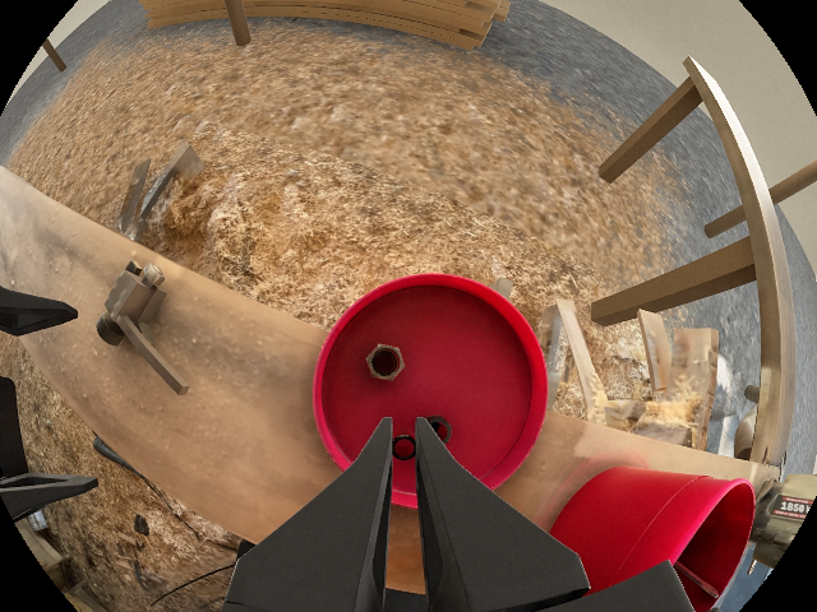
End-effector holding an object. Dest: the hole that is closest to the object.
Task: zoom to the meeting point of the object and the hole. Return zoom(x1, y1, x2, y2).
zoom(320, 350, 460, 490)
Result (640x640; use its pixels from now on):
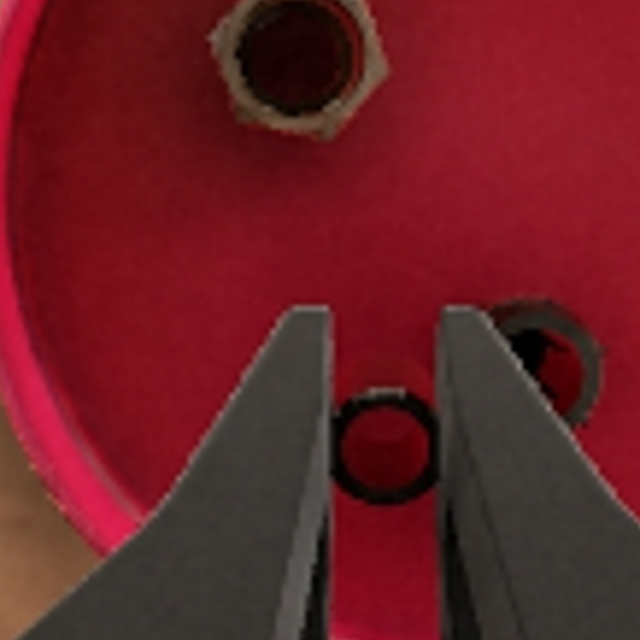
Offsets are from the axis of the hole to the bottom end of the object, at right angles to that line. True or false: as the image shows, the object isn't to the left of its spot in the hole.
False
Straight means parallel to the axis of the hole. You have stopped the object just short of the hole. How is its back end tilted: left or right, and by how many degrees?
Left, 6°
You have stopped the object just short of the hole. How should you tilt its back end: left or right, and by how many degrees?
Right, 6°
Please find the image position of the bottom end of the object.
[383, 405]
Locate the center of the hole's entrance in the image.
[535, 377]
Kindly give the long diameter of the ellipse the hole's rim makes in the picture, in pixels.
102
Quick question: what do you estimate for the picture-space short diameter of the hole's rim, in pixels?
95
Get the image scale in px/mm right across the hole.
9.8
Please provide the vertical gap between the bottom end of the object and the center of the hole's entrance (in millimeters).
19.5
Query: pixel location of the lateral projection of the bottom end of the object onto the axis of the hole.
[581, 416]
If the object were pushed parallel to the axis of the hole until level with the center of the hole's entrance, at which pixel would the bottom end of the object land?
[363, 366]
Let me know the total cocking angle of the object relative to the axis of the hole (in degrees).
6
